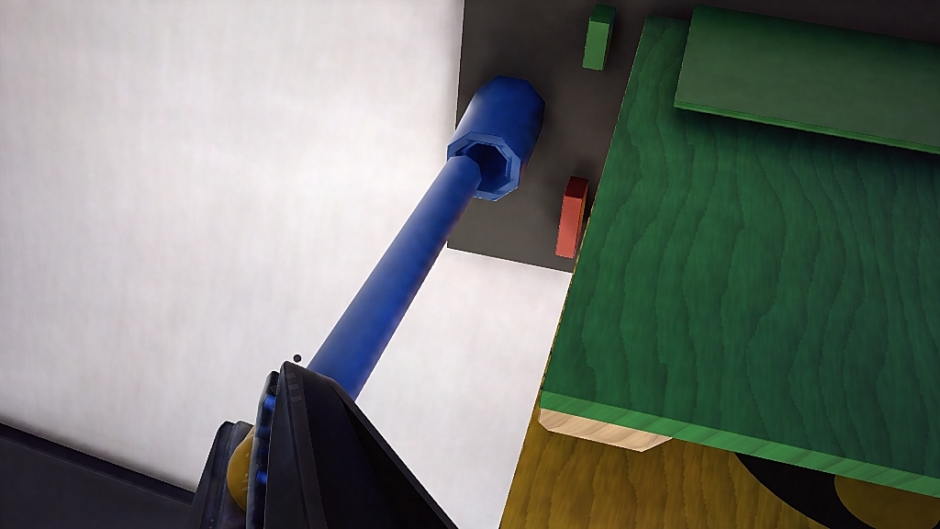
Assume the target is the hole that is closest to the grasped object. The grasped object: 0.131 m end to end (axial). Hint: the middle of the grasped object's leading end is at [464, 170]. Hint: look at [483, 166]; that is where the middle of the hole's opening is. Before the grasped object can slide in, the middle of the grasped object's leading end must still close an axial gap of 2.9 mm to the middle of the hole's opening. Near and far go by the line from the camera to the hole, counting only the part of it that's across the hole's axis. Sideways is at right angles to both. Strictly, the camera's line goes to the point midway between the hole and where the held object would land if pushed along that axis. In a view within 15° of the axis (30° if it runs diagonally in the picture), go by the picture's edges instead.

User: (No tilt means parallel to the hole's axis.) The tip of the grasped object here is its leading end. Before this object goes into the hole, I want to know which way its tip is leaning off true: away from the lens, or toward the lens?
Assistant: Away from the lens
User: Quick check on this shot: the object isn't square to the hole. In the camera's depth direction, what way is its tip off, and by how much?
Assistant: Away from the camera, 11°
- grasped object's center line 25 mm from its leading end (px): [440, 208]
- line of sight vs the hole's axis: 33°
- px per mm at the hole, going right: 4.2
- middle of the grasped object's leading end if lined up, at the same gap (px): [480, 173]
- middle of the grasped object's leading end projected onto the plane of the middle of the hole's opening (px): [467, 164]
